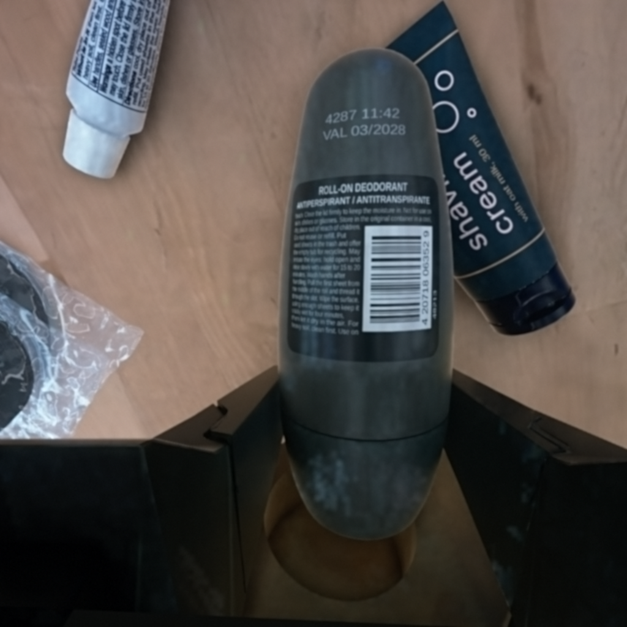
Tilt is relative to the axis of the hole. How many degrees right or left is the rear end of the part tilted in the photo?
8° left.
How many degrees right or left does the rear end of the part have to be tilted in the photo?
8° right.
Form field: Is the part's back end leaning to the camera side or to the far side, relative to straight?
The back end leans 12° to the far side.
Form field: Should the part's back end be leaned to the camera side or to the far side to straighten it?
The back end should be leaned 12° to the camera side.
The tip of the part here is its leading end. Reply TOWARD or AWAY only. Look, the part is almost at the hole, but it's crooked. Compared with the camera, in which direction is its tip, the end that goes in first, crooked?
TOWARD
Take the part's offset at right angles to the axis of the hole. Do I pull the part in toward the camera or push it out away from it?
Pull it in toward the camera, 1.6 mm.
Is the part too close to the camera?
No.
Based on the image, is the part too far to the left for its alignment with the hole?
No
